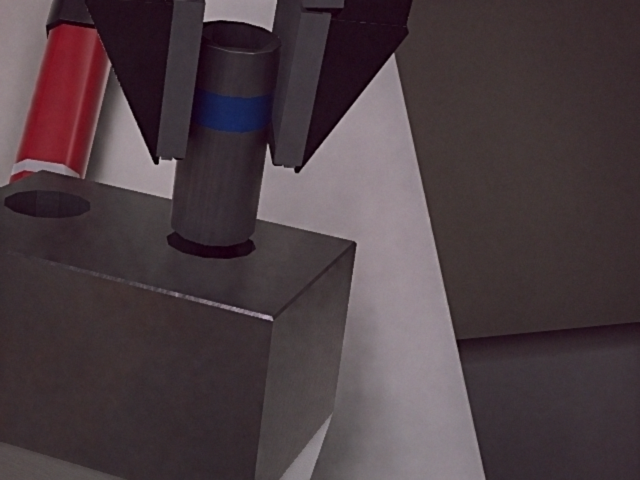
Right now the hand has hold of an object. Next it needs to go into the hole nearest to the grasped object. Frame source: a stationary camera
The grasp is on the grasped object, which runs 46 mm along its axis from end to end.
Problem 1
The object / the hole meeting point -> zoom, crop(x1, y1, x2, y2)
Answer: crop(50, 0, 390, 340)
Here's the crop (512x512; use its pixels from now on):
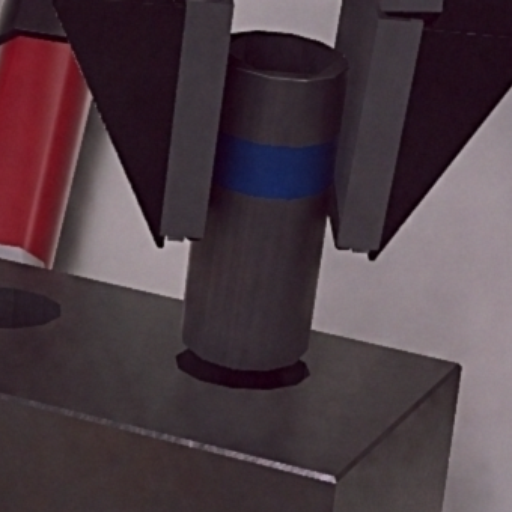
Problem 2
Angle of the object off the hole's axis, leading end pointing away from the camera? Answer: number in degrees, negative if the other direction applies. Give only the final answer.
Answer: 9.0
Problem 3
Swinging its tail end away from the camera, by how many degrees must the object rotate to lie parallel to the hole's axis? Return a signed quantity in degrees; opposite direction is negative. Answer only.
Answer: 9.0
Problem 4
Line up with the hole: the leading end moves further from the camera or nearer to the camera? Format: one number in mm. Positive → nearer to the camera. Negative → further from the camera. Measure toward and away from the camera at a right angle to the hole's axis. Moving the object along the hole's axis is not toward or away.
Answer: 2
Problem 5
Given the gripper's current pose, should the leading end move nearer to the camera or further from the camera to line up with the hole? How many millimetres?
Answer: 2 mm nearer
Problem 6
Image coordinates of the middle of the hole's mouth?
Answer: [242, 365]
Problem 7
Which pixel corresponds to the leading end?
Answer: [244, 340]
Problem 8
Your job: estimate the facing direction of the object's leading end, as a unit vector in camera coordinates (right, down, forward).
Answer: [-0.15, 0.87, 0.47]
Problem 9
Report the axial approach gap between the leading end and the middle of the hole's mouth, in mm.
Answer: 3
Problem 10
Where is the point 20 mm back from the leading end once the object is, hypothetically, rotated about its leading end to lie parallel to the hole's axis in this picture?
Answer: [256, 213]
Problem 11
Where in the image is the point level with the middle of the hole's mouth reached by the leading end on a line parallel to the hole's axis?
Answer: [242, 359]
